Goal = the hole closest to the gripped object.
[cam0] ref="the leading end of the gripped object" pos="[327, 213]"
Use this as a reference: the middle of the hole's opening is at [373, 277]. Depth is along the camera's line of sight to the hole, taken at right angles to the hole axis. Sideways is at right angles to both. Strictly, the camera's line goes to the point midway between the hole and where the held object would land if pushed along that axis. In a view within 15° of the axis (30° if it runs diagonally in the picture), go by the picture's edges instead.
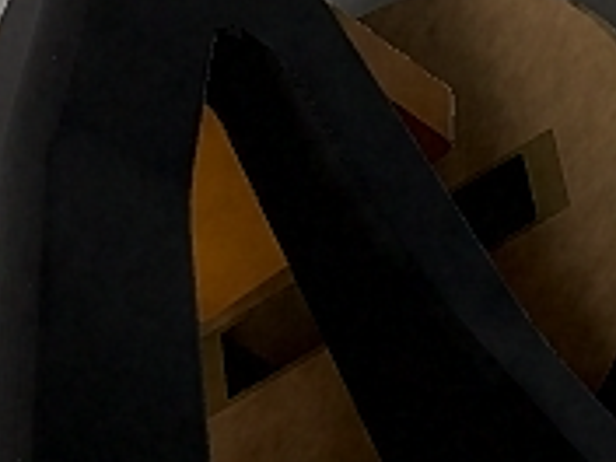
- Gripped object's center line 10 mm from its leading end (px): [217, 140]
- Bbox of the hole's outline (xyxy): [220, 151, 536, 400]
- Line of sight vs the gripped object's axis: 62°
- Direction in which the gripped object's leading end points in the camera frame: [0.67, 0.53, 0.51]
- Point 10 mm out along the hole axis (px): [279, 214]
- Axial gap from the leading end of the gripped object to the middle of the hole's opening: 3 mm
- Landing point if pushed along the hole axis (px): [353, 231]
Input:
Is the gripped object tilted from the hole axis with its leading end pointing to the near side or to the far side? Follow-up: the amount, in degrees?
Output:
12° to the near side
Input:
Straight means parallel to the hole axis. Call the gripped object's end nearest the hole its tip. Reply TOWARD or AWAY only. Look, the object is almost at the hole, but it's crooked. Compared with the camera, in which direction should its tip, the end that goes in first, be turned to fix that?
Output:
AWAY
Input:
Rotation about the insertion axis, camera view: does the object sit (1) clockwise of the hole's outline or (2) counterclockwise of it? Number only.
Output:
1
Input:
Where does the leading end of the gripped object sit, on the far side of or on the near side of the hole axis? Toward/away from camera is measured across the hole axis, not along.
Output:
Far side
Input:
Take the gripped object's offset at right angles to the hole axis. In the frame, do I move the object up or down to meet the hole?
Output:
down
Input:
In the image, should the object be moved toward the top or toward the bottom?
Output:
Bottom
